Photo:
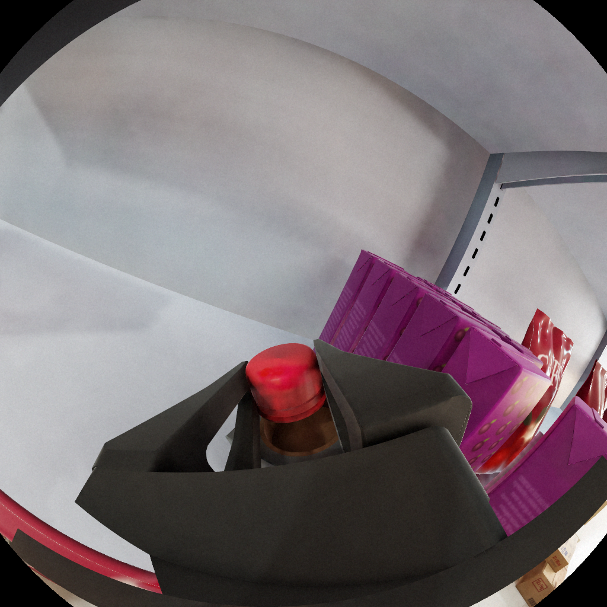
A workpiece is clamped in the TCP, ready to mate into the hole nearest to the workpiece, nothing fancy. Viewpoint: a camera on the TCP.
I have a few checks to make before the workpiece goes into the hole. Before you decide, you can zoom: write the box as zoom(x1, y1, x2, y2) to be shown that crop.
zoom(210, 330, 380, 500)
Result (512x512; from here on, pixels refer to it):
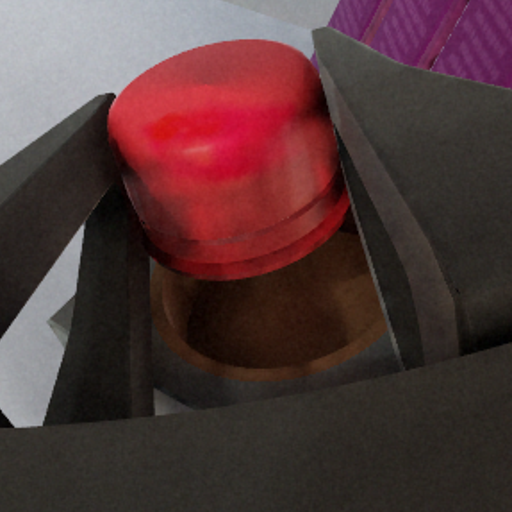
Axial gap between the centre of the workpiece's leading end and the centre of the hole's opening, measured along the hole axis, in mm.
12.6 mm
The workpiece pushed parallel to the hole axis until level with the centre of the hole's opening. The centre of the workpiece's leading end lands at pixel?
[267, 261]
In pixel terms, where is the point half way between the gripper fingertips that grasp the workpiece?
[221, 97]
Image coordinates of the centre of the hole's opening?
[282, 266]
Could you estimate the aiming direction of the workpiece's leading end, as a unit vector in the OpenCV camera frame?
[0.23, 0.93, 0.29]
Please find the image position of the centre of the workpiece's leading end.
[247, 205]
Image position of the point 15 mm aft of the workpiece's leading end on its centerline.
[219, 121]
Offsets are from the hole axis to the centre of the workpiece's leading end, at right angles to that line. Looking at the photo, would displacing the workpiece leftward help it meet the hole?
No
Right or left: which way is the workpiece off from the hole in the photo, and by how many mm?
Left, 1.8 mm
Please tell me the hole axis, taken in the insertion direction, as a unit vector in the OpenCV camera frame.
[0.23, 0.90, 0.38]
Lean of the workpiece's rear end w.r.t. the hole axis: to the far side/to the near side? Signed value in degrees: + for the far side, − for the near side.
5
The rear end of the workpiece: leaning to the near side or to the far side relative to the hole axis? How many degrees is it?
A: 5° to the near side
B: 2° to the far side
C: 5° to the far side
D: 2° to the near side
C
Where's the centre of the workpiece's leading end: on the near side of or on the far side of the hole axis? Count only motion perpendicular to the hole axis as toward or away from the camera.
far side
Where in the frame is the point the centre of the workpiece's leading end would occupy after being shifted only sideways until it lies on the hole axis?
[262, 210]
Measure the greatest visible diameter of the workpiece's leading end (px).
223
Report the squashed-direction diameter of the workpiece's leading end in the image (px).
132
